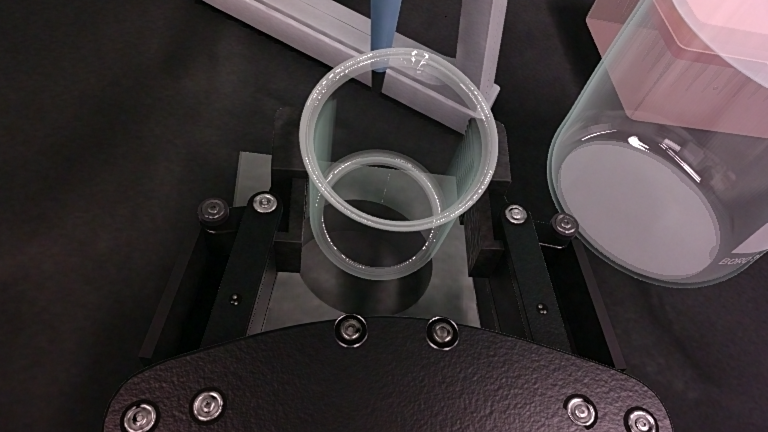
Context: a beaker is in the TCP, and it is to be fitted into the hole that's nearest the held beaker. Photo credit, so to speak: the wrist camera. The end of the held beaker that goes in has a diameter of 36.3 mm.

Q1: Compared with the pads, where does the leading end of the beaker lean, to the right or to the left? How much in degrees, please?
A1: 0 deg

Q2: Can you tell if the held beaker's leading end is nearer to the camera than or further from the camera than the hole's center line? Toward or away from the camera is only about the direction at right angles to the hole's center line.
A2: further

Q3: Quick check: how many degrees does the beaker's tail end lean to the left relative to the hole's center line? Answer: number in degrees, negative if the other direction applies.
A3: 1

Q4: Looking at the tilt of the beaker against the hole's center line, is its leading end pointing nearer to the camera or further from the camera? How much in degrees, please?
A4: further, 20 deg

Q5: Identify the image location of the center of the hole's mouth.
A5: (364, 254)

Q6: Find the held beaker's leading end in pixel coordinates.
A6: (378, 215)

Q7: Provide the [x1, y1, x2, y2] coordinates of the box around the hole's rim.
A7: [294, 199, 432, 317]

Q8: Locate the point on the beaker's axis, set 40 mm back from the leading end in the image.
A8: (396, 151)

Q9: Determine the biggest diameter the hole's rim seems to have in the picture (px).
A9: 141 px

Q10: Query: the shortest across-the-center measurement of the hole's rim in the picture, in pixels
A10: 115 px

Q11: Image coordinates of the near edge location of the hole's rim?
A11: (343, 312)

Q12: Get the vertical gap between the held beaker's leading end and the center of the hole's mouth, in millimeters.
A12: 8.2 mm

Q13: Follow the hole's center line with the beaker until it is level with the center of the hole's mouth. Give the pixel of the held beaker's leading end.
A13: (371, 233)

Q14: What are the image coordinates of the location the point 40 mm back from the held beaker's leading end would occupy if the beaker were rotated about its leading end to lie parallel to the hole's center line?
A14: (418, 104)
